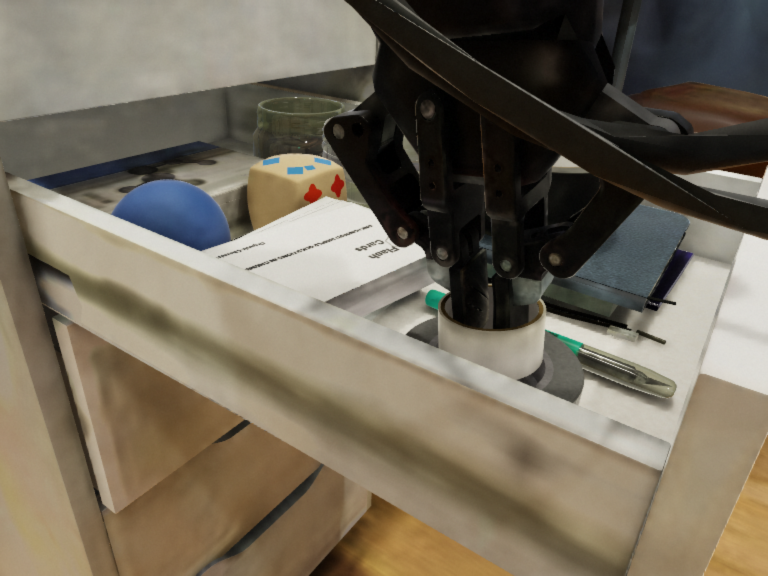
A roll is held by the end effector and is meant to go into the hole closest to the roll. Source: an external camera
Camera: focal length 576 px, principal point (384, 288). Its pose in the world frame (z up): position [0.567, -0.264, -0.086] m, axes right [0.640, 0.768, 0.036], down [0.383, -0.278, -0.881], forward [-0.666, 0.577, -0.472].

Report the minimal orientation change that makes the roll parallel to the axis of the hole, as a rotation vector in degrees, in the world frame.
[-2, 6, 0]
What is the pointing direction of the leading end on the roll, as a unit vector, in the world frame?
[0.10, 0.04, -0.99]
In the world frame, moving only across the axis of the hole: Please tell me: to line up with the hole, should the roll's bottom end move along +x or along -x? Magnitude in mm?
+x, 0.3 mm
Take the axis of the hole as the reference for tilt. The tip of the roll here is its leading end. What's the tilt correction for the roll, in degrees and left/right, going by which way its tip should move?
5.7° left
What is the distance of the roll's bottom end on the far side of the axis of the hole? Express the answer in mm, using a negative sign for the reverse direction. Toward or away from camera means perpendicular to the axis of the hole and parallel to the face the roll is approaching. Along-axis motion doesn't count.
+0.7
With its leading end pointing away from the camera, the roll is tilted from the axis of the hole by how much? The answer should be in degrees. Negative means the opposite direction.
-1.6
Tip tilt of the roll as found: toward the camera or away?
As found, the tip is tilted 1.6° toward the camera.
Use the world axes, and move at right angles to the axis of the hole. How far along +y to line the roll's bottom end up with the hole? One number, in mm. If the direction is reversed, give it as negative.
-0.6
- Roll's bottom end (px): (490, 352)
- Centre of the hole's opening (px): (488, 358)
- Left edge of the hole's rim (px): (434, 349)
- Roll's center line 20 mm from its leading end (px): (491, 312)
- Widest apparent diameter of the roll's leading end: 104 px
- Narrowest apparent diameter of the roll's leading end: 54 px
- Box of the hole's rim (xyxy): [433, 329, 545, 393]
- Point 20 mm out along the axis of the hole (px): (494, 319)
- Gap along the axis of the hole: 2.7 mm
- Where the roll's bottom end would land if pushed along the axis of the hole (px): (489, 357)
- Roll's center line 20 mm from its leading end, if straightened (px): (495, 313)
